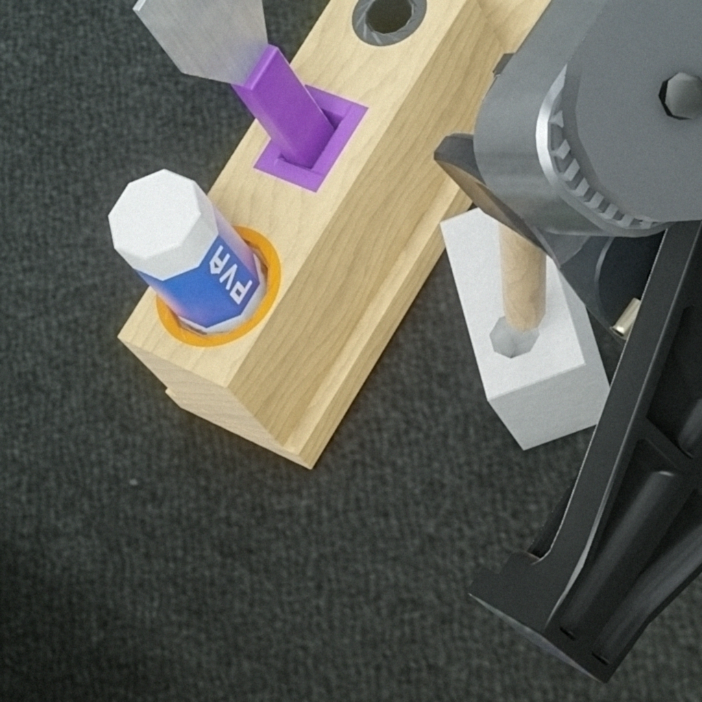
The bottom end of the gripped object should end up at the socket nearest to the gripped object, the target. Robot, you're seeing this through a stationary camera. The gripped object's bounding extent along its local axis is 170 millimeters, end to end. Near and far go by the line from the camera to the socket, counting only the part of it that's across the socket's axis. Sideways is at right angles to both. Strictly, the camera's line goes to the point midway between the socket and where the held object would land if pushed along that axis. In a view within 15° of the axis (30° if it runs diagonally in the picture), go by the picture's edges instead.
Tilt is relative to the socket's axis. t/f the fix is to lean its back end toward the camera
false

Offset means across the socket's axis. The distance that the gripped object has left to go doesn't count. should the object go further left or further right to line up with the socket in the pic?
further left

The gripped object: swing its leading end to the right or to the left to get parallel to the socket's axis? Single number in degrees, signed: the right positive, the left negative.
7

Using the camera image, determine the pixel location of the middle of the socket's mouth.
(514, 334)

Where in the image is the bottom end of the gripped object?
(524, 311)

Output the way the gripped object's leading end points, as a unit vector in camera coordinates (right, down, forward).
[0.08, 0.21, 0.98]

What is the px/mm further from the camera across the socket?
3.3

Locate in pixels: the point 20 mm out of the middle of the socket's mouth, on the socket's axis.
(491, 300)

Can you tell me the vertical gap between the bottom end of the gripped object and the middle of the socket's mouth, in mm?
8.1

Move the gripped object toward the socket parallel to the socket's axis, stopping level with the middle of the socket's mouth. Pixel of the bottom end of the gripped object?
(533, 325)
